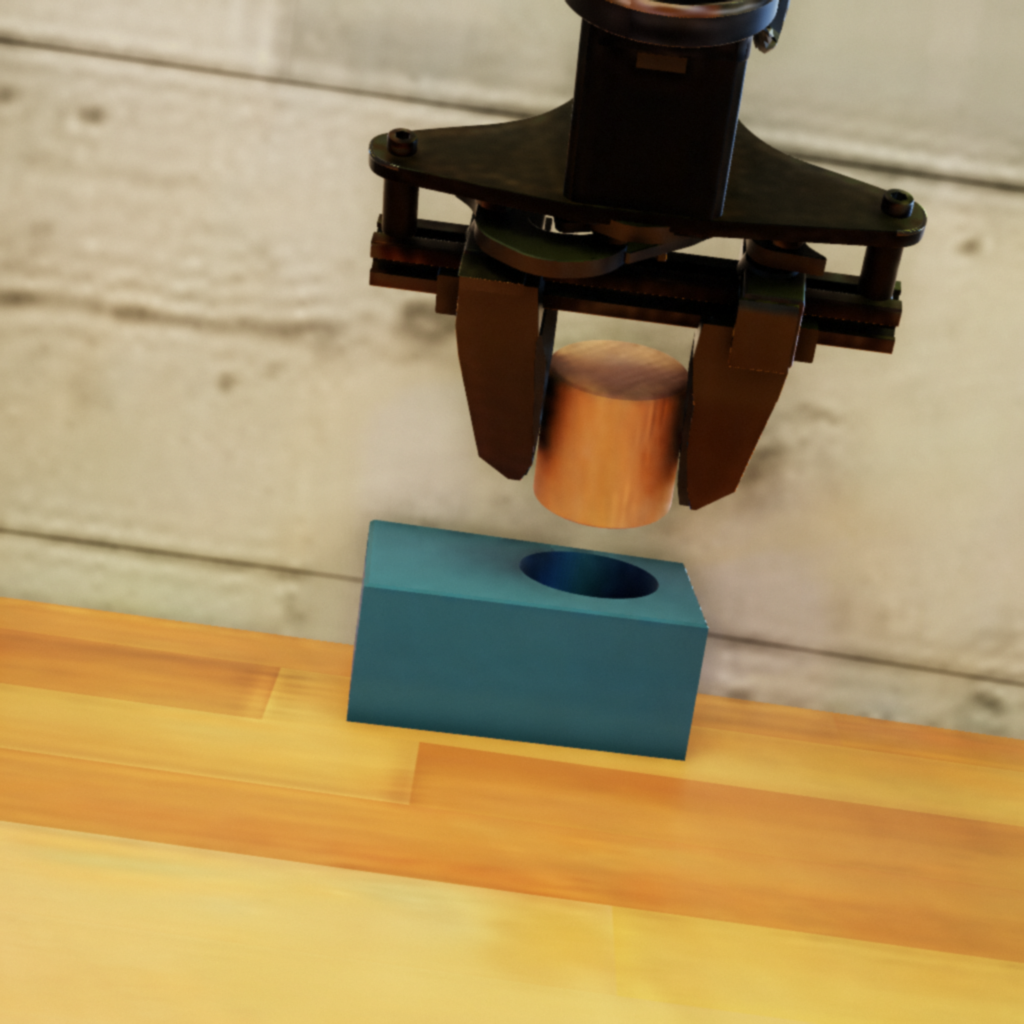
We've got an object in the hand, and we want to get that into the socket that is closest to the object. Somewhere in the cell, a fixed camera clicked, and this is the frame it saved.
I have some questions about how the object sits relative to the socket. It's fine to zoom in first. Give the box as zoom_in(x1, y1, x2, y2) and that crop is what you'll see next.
zoom_in(350, 240, 750, 640)
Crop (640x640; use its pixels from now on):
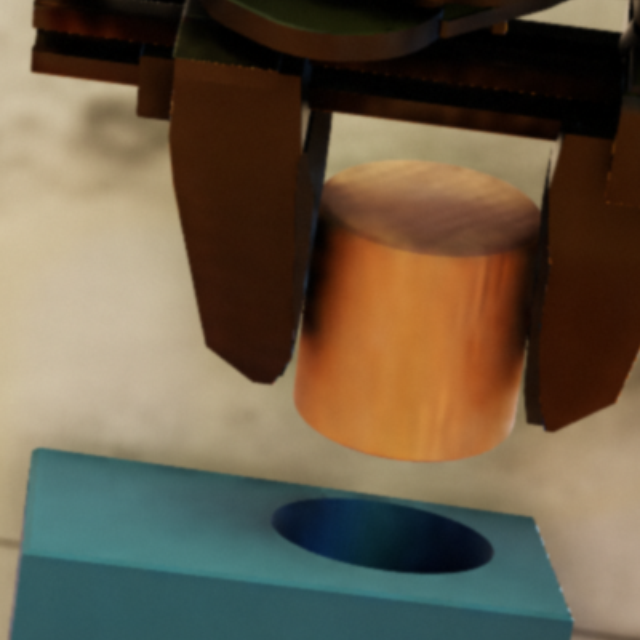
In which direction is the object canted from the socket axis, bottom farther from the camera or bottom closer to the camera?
farther
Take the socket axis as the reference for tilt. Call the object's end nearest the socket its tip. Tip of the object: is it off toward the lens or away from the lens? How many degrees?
Away from the lens, 11.9°
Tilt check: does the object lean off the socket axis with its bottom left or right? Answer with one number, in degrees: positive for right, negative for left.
+1.2
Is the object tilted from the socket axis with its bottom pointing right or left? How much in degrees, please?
right, 1.2°
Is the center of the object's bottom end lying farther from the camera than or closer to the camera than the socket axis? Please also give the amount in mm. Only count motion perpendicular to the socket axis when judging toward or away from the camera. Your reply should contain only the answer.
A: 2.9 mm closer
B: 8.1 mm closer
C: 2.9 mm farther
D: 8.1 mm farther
A
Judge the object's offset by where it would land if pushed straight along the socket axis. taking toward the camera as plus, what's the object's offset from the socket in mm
+2.9 mm
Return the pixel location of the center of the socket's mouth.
[382, 534]
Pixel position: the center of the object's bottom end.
[403, 410]
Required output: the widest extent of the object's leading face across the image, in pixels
223 px
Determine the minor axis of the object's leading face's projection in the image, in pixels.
101 px
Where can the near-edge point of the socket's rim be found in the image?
[376, 569]
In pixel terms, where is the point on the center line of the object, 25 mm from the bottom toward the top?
[427, 234]
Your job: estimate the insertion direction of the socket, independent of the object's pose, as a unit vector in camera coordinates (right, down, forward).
[-0.14, 0.95, 0.28]
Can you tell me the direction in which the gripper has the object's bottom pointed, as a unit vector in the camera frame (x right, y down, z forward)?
[-0.10, 0.88, 0.47]
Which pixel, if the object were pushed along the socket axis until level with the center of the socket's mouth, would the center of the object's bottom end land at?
[382, 541]
